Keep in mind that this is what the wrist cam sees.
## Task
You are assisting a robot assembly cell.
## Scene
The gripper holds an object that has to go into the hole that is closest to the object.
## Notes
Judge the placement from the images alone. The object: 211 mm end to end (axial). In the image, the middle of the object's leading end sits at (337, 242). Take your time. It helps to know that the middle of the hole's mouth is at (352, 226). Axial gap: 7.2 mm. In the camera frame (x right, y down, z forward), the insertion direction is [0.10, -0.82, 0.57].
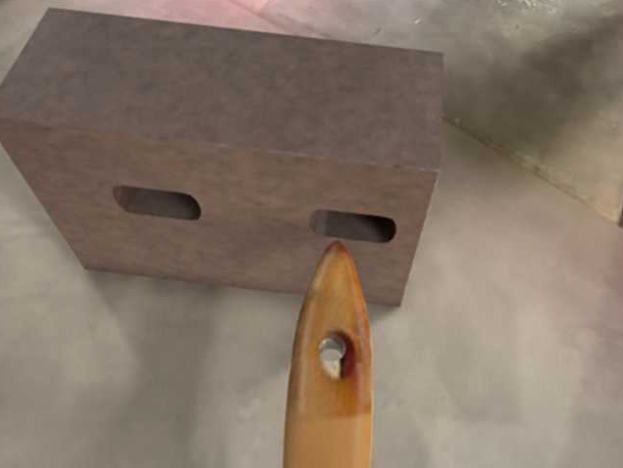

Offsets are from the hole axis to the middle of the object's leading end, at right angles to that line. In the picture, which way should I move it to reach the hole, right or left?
right
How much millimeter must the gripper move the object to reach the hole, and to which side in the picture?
3.7 mm to the right
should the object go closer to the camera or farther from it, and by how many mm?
farther from the camera, 2.2 mm
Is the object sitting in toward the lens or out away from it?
in
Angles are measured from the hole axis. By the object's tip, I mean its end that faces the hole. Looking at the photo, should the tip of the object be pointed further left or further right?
It should be pointed further right.
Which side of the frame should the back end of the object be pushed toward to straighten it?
Left
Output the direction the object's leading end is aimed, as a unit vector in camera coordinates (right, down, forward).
[0.03, -0.83, 0.56]
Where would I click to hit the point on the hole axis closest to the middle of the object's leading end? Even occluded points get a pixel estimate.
(349, 248)
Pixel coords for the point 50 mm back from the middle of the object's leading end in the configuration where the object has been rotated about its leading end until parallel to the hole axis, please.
(311, 429)
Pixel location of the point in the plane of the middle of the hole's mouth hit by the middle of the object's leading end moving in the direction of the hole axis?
(340, 221)
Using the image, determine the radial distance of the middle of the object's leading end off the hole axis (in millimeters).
4.3 mm
